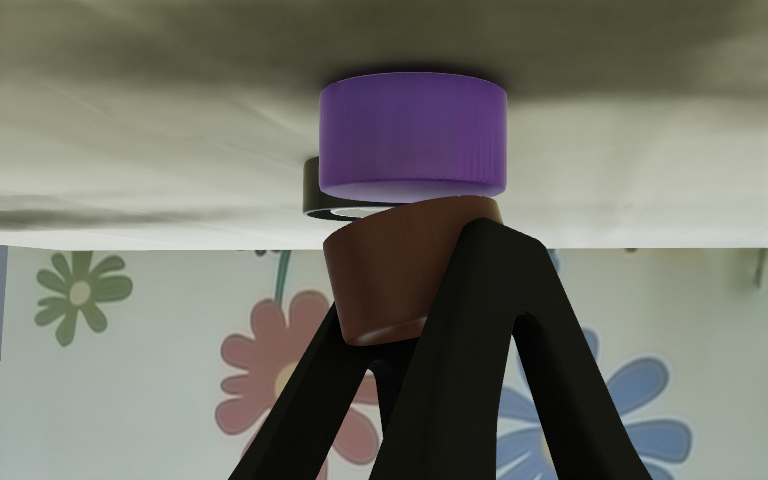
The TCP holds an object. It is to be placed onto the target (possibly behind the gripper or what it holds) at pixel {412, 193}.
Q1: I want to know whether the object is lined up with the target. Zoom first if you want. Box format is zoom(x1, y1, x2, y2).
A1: zoom(260, 80, 580, 400)
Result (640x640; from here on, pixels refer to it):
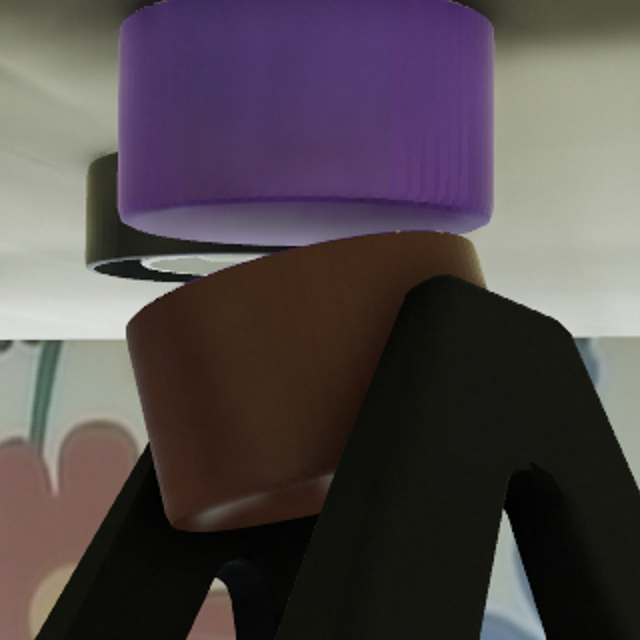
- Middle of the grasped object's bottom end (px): (299, 291)
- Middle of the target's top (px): (304, 226)
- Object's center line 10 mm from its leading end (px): (328, 408)
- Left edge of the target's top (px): (118, 226)
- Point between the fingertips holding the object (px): (360, 357)
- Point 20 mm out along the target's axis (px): (303, 465)
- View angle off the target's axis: 83°
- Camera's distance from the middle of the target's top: 14.0 cm
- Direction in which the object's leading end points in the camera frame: [-0.23, -0.95, 0.21]
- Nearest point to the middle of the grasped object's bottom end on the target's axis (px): (304, 294)
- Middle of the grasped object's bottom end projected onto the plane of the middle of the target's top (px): (300, 222)
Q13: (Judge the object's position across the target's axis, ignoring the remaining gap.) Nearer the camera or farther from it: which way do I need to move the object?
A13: Farther from it.
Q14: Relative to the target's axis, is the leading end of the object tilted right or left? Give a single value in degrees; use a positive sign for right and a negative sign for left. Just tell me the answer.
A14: -14
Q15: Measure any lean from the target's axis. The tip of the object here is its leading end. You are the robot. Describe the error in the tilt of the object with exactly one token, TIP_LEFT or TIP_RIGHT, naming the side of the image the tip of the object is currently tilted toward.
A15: TIP_LEFT
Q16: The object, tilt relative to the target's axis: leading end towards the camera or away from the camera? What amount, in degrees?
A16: 8° away
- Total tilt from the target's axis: 16°
